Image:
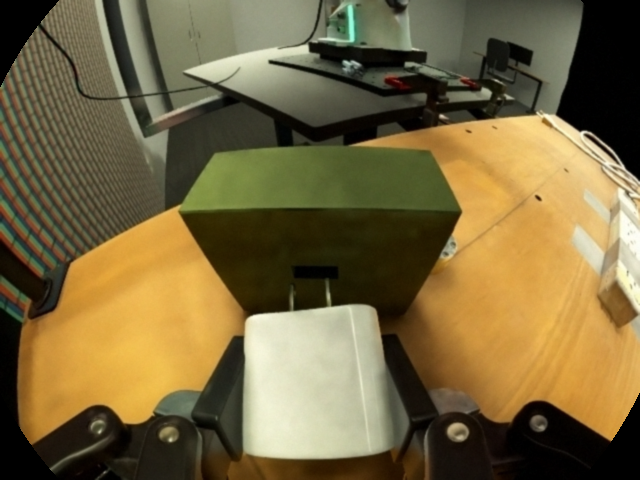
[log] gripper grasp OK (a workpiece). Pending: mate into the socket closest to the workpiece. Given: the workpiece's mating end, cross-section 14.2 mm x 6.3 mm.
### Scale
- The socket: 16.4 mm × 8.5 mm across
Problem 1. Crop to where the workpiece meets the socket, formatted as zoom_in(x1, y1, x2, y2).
zoom_in(200, 230, 390, 420)
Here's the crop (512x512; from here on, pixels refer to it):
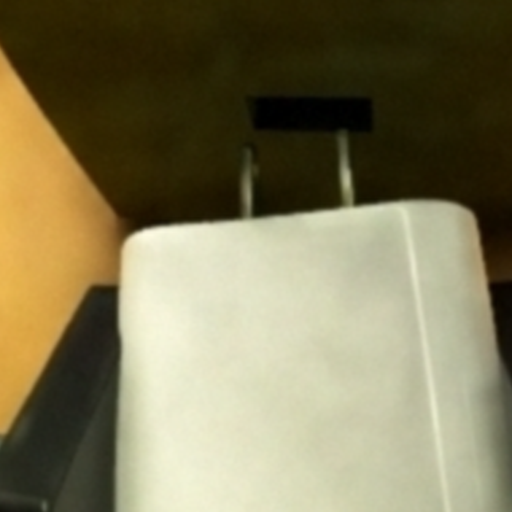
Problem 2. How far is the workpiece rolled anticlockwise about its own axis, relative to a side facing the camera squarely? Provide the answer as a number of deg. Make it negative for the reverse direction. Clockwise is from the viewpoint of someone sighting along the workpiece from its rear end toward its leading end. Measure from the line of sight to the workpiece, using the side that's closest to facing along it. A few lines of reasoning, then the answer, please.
Across its leading end, its midline runs from (246, 147) to (348, 134)
Square to the camera, that would run from (244, 143) to (349, 139)
So it's rolled about 9° anticlockwise
Answer: 9
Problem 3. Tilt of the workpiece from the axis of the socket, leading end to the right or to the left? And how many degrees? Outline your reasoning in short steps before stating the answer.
Leading end at (296, 141)
30 mm back along its center line: (308, 363)
If it were straight, that would be at (278, 362)
The difference has a component of 30.0 px to the right
At about 8.67 px/mm, that's 30.0 / 8.67 = 3.5 mm
Its rear end leans asin(3.5 / 30) = 7° that way, so its leading end points to the left
Answer: 7° left
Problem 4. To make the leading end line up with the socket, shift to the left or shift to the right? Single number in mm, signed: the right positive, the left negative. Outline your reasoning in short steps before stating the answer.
Leading end at (296, 141), socket at (310, 114)
Gap along the axis ≈ 1.6 mm
Pushed straight in, it lands at (297, 131)
Its miss has a component of 11.5 px to the left
Scale that way ≈ 7.48 px/mm
Offset = 11.5 / 7.48 = 1.5 mm
Answer: 1.5
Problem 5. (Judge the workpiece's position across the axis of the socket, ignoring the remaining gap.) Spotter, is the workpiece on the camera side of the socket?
No
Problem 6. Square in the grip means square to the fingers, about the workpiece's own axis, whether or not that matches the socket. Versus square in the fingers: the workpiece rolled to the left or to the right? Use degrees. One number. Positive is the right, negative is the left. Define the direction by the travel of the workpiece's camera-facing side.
-8
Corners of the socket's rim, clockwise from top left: (244, 95), (373, 98), (372, 132), (253, 129)
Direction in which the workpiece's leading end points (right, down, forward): [-0.06, -0.78, 0.62]
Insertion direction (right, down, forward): [0.05, -0.77, 0.64]
